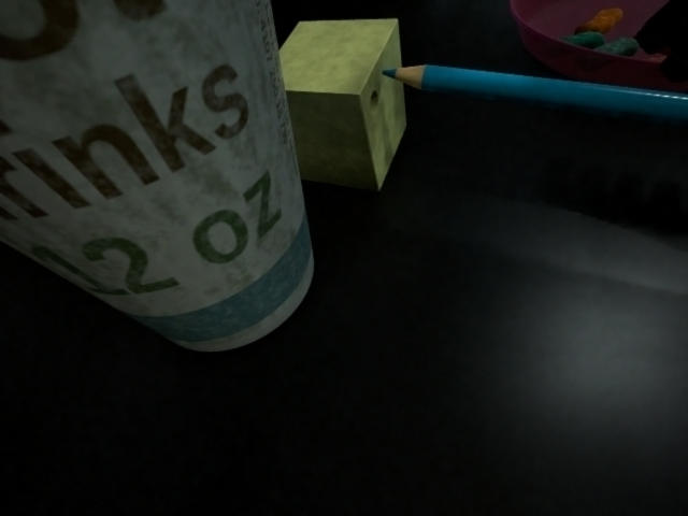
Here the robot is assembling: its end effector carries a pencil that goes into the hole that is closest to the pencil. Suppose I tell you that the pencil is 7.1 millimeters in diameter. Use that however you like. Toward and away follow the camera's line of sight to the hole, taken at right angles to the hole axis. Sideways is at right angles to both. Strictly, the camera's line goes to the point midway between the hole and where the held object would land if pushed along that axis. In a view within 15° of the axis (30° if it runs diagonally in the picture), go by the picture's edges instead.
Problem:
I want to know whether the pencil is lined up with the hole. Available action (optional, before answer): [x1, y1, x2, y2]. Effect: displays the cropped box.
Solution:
[340, 10, 470, 140]
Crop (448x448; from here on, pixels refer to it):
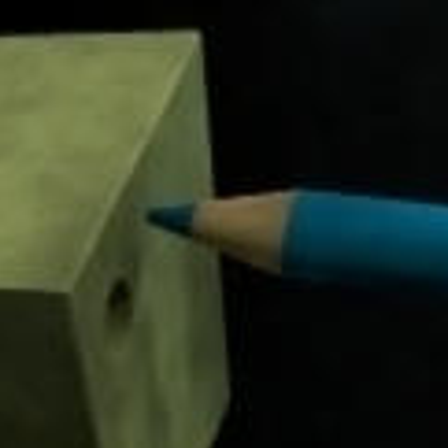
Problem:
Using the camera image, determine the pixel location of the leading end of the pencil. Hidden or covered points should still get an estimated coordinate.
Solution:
(146, 215)
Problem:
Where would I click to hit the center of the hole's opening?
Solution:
(118, 319)
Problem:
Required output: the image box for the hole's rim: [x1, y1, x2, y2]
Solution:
[104, 277, 131, 360]
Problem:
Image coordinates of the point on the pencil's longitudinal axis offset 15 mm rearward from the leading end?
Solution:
(298, 235)
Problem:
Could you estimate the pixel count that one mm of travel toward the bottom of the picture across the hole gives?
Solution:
10.9
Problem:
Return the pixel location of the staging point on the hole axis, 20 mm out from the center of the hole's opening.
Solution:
(316, 331)
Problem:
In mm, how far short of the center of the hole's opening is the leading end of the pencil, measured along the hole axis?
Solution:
2.5 mm
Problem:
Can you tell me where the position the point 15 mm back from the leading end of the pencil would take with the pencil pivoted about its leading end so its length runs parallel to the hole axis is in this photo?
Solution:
(302, 220)
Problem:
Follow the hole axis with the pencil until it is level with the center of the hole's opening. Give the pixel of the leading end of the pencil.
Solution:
(121, 214)
